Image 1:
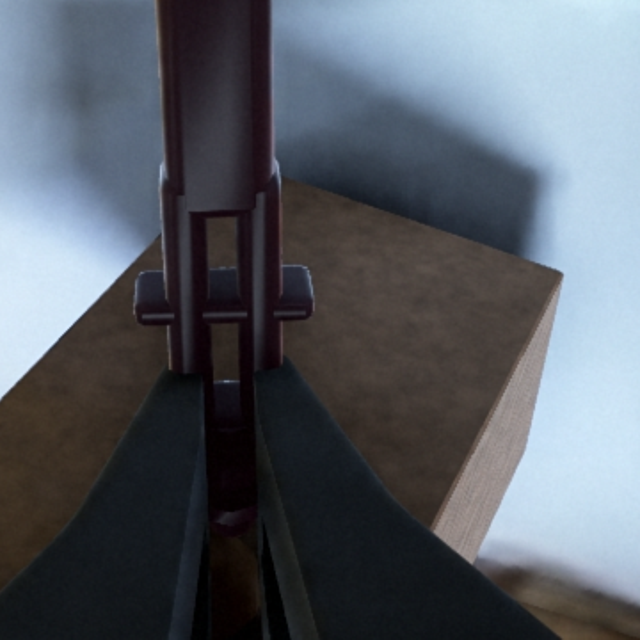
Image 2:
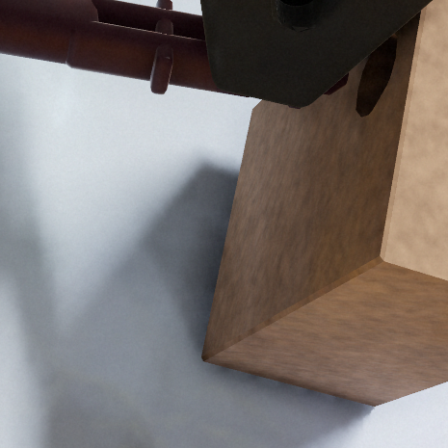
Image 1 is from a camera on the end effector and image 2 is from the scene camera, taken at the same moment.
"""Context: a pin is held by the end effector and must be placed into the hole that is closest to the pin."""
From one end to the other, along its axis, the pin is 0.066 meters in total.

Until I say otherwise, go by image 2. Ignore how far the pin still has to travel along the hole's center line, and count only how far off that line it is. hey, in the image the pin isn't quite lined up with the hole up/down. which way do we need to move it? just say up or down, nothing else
up

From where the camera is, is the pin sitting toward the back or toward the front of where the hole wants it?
back

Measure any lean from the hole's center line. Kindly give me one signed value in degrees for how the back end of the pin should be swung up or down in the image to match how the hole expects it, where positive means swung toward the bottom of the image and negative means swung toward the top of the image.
-9°

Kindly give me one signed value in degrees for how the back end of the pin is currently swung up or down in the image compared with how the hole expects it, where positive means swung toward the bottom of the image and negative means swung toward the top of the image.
+9°

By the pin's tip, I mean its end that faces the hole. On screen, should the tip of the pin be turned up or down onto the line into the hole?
down

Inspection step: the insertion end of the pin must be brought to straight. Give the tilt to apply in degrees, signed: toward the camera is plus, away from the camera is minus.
-4°
